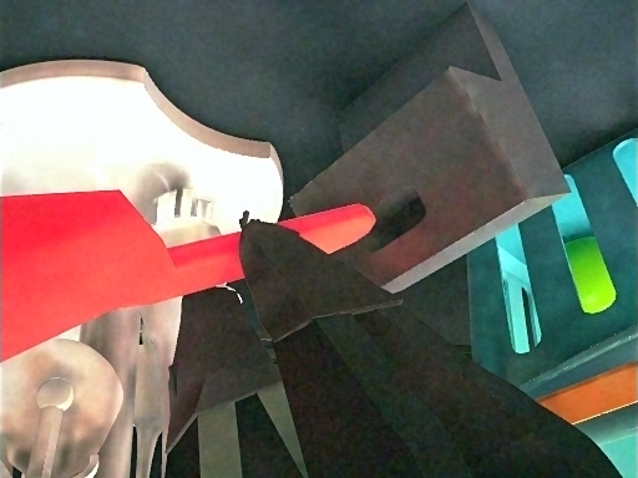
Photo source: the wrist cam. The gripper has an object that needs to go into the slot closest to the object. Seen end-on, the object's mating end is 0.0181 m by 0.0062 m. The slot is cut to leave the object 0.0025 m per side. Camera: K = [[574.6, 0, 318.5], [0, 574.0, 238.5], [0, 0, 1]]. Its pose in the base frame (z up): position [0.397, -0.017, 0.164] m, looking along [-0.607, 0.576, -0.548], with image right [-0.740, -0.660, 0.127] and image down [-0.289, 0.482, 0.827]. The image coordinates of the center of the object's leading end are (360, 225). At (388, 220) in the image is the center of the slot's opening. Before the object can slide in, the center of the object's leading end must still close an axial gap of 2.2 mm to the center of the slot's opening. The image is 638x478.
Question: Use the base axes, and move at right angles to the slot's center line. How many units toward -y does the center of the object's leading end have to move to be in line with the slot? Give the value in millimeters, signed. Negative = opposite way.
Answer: 7

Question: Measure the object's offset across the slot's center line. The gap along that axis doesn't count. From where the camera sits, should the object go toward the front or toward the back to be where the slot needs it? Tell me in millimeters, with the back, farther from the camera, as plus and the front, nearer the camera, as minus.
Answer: -8 mm

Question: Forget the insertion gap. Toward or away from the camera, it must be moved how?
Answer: Toward the camera

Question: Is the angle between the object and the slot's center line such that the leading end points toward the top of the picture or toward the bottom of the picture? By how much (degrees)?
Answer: 1 degree up

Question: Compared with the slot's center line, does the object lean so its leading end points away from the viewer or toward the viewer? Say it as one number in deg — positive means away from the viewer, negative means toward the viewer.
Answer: 0

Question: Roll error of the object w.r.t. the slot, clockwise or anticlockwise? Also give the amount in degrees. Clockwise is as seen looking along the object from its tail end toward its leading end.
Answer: 5 degrees anticlockwise

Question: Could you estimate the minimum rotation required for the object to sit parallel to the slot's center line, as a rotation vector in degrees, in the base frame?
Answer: [0, 2, 0]
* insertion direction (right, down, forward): [0.61, -0.10, 0.79]
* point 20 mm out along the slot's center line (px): (346, 226)
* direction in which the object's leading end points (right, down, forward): [0.60, -0.13, 0.79]
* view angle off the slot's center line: 31 degrees
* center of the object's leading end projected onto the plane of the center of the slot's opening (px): (365, 225)
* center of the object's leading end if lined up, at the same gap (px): (384, 221)
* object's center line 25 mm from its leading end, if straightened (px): (303, 234)
